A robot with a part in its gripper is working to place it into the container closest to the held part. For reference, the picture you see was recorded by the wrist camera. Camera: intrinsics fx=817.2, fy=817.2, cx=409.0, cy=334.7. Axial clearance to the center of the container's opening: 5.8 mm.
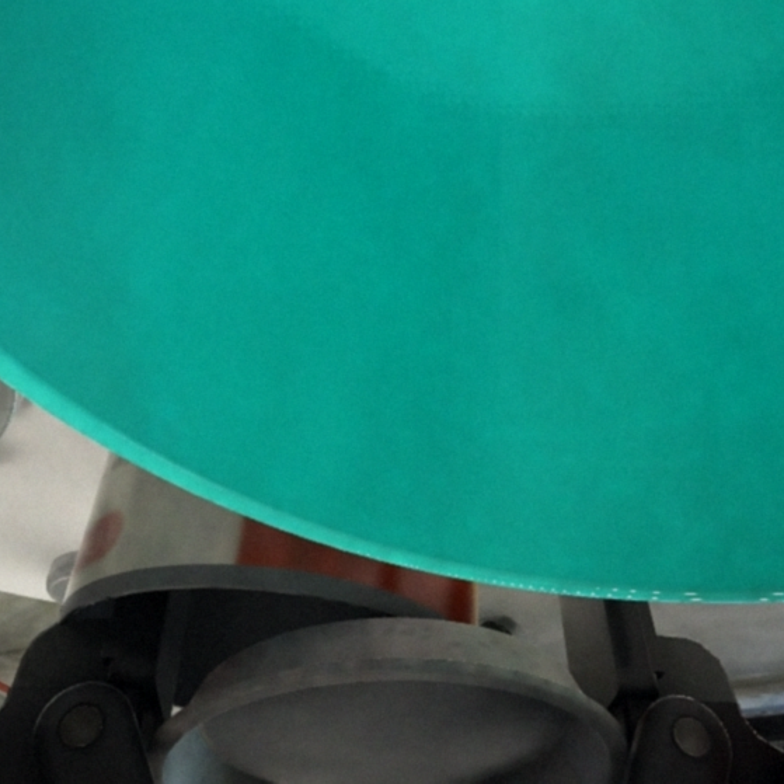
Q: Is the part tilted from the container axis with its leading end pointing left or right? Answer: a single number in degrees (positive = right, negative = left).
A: -4

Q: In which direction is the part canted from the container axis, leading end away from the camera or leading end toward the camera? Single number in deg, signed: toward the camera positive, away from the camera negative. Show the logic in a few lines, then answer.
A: If it were straight, the part would be seen about 76° from end-on
It's seen about 66° from end-on
Its tail end leans 76 - 66 = 10° toward the camera, so its leading end points away from the camera
Final answer: -10

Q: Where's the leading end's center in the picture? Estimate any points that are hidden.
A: (387,716)

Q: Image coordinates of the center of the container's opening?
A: (268,668)

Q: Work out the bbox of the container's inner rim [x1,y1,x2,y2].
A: [63, 588, 468, 723]

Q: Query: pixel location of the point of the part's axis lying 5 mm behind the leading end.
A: (388,752)

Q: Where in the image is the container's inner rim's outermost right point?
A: (467,686)

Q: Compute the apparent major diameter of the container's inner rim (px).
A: 408 px

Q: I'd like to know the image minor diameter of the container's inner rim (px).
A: 129 px

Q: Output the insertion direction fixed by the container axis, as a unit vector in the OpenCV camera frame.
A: [0.05, -0.77, 0.64]

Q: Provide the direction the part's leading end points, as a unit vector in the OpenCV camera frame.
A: [-0.03, -0.66, 0.75]

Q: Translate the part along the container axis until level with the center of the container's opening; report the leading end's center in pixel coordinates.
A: (390,675)

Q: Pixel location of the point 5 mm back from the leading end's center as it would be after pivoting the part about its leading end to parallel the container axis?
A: (385,754)

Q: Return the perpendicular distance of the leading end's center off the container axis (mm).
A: 18.4 mm
